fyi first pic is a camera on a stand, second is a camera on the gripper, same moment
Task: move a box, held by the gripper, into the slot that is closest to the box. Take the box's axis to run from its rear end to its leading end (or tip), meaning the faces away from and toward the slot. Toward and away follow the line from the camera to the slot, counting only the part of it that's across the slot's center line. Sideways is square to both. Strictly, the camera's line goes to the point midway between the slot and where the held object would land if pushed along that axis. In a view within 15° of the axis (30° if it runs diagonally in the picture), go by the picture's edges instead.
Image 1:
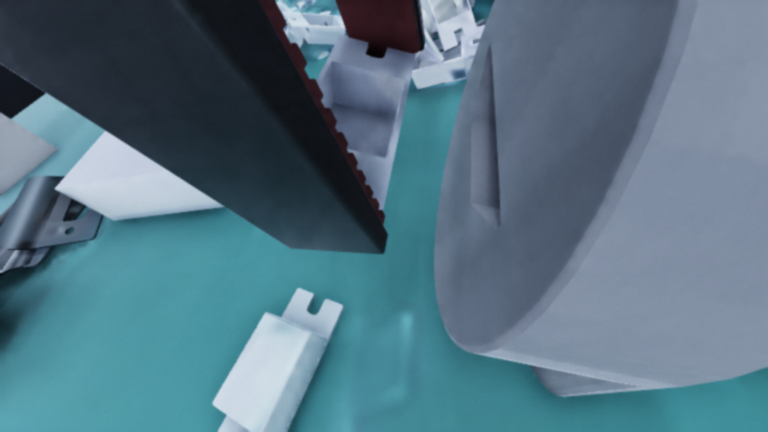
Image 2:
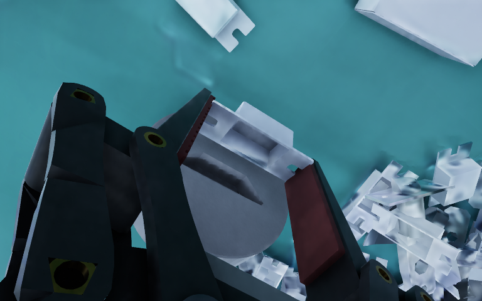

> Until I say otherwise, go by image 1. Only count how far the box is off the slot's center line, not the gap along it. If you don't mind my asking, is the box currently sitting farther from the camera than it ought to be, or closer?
farther
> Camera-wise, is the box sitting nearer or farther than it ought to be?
farther
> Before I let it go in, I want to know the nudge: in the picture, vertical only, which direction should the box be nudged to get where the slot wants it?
Up
